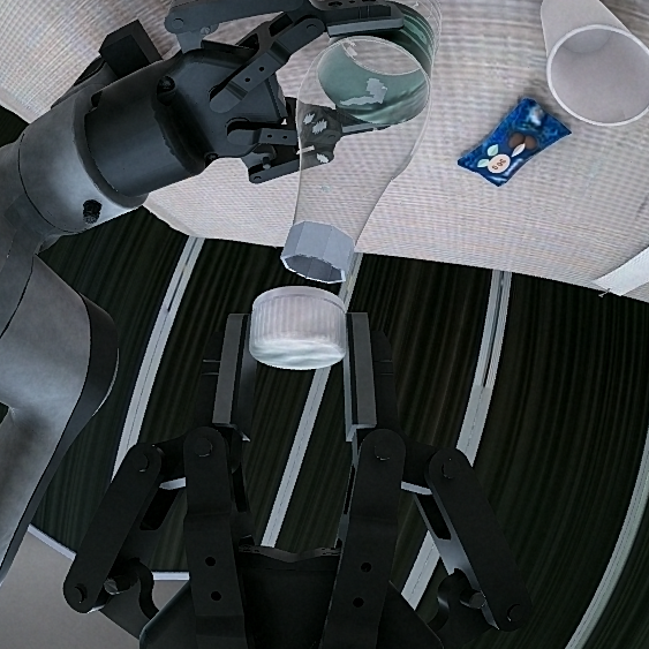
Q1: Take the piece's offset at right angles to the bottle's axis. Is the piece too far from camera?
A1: No
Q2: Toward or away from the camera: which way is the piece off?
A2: Toward the camera
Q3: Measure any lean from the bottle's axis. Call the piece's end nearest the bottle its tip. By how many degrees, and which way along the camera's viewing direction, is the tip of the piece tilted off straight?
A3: 15.3° away from the camera
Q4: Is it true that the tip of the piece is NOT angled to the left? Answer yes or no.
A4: no
